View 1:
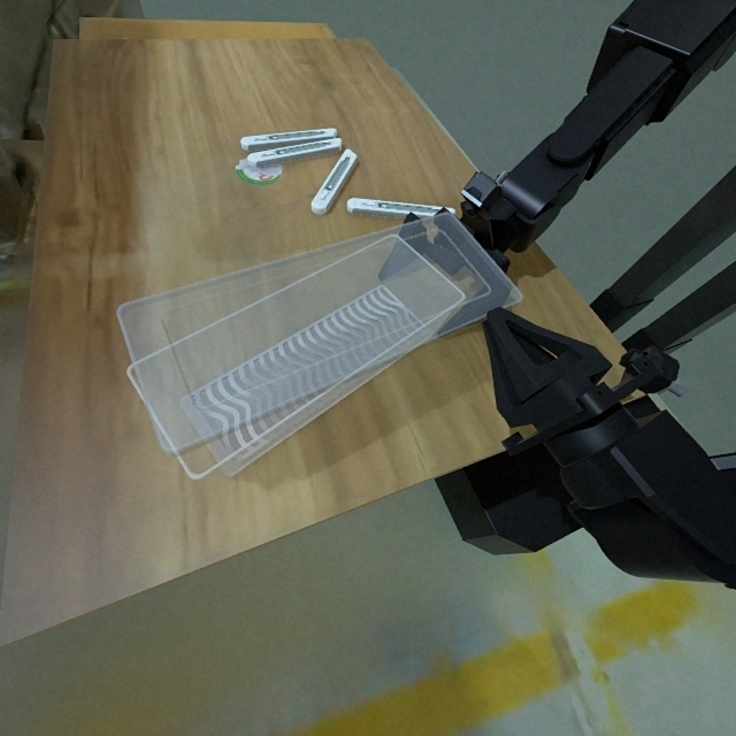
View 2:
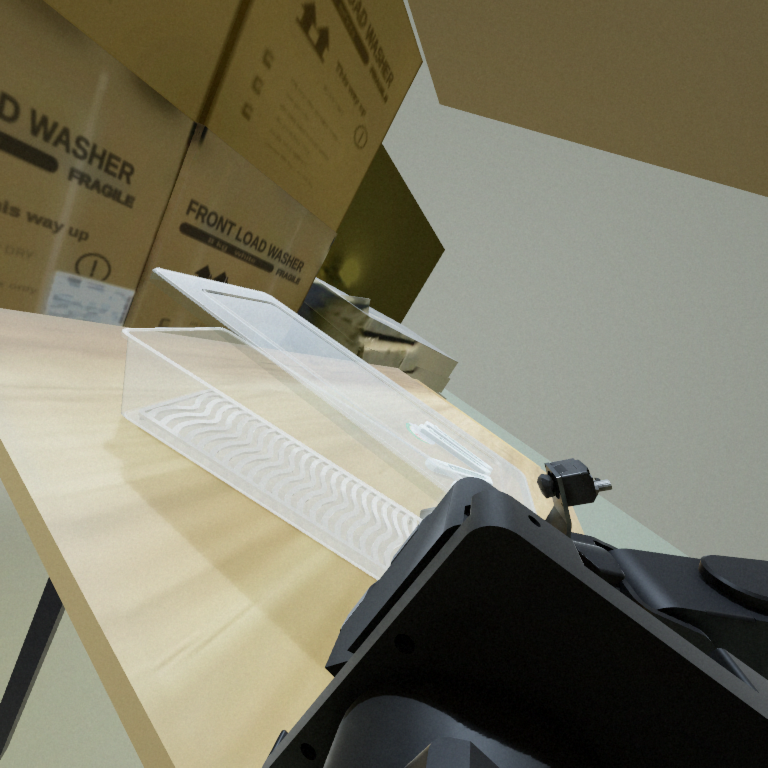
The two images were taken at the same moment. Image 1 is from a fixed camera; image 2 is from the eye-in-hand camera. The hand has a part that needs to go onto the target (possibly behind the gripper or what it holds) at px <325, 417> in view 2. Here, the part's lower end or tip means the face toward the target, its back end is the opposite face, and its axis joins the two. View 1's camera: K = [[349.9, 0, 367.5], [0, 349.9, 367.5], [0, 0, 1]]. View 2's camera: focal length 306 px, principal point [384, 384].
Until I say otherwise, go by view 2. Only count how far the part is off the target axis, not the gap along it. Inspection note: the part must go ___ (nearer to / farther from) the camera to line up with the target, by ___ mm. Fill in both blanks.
Farther from, 20 mm
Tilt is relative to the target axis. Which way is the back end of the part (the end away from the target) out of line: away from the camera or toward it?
Toward it
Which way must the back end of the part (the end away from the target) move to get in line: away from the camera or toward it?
Away from the camera
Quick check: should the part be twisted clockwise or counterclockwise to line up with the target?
counterclockwise
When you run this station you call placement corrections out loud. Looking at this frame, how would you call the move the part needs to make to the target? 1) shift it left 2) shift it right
1
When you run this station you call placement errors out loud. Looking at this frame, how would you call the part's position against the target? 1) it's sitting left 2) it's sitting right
2
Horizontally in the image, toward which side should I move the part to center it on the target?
The left.
